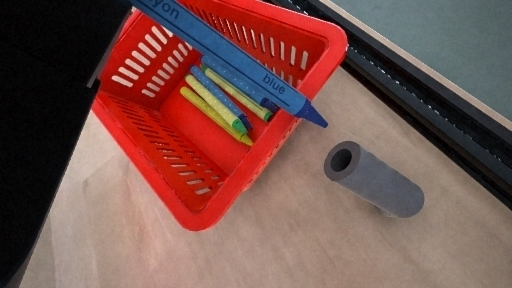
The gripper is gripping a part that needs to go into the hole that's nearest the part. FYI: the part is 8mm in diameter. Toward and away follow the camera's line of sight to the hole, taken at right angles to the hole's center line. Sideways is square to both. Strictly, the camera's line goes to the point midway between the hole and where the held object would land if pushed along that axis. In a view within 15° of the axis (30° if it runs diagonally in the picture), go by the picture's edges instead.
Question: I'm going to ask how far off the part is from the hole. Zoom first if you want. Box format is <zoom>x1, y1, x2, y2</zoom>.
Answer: <zoom>230, 70, 370, 210</zoom>
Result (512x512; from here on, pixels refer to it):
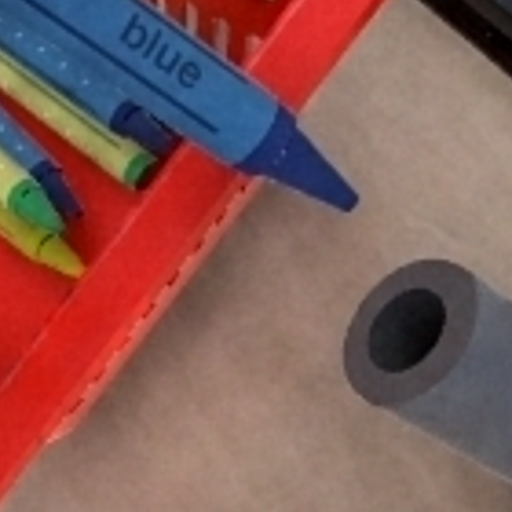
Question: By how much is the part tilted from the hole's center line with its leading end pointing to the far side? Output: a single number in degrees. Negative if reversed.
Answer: -3
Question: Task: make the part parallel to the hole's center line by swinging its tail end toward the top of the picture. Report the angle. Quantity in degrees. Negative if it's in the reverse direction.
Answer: -1
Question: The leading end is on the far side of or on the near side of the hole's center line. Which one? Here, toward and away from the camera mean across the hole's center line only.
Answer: far side
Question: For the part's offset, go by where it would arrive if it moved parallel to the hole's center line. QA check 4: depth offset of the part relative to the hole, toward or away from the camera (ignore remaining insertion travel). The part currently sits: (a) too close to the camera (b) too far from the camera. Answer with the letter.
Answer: b
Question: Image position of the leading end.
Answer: [354, 204]
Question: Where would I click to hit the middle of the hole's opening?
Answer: [404, 329]
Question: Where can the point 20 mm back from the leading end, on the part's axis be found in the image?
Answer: [201, 95]
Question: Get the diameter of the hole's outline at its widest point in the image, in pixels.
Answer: 95
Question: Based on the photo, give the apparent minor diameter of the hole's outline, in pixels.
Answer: 66
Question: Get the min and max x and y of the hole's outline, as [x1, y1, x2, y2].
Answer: [367, 287, 445, 372]
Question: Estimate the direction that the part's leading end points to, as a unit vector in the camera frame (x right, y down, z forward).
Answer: [0.82, 0.49, 0.29]
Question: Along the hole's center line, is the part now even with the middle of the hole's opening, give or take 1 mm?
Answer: no
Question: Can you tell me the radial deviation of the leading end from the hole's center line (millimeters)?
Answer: 9.4
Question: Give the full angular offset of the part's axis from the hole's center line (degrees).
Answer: 3
